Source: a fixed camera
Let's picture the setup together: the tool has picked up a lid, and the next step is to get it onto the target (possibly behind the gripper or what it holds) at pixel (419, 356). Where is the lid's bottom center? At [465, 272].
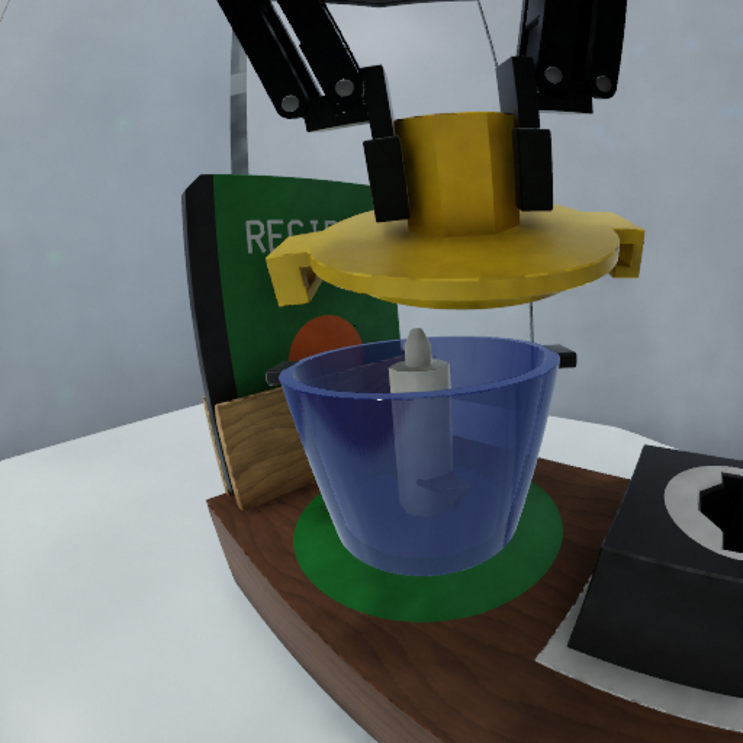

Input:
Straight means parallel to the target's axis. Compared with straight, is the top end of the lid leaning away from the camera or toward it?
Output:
Toward

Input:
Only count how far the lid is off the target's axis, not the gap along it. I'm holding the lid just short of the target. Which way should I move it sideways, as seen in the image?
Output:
Left.

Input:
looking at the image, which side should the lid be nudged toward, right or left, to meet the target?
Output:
left

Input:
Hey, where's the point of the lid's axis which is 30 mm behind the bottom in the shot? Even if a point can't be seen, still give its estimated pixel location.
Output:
[455, 143]

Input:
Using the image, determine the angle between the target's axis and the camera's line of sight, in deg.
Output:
79.2°

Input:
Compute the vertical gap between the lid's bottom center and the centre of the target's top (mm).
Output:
19.5 mm

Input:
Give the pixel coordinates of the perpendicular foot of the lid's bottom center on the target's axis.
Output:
[412, 275]

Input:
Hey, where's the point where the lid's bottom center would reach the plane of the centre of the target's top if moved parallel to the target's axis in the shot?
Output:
[470, 353]

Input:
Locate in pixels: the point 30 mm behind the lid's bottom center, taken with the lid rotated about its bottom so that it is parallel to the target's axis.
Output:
[451, 152]
